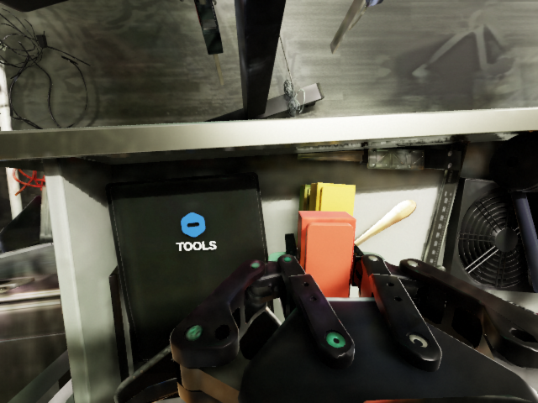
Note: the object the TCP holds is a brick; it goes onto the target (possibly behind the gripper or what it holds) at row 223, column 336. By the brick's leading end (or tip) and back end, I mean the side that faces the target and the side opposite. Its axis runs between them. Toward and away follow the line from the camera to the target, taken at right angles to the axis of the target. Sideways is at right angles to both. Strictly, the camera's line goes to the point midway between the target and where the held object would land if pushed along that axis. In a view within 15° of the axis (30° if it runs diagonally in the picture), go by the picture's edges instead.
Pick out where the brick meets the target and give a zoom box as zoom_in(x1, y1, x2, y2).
zoom_in(190, 180, 380, 370)
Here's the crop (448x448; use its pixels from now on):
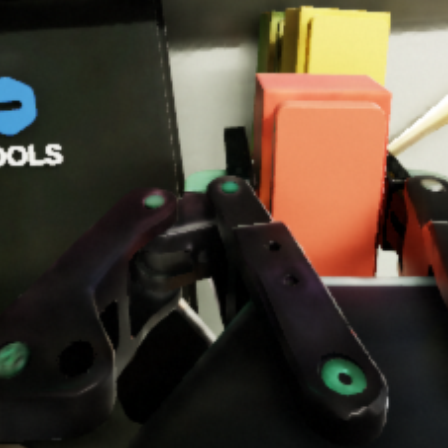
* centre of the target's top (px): (344, 103)
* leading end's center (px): (305, 176)
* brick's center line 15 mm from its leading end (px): (316, 200)
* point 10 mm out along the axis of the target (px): (357, 108)
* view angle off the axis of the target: 24 degrees
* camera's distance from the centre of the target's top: 17.5 cm
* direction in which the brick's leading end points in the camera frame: [0.04, -0.19, 0.98]
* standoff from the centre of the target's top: 16.8 mm
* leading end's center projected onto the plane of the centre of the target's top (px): (289, 161)
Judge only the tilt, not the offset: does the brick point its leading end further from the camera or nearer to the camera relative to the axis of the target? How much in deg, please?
2 degrees further
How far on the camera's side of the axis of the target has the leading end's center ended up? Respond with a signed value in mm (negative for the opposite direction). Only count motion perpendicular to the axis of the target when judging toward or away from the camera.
6.4
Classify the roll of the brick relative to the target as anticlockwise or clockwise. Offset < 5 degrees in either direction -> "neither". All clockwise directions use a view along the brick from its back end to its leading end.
neither
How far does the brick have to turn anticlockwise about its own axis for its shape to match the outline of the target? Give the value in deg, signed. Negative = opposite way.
-4
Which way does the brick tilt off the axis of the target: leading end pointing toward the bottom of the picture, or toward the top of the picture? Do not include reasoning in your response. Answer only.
up
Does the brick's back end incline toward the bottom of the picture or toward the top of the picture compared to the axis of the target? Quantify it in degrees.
11 degrees down
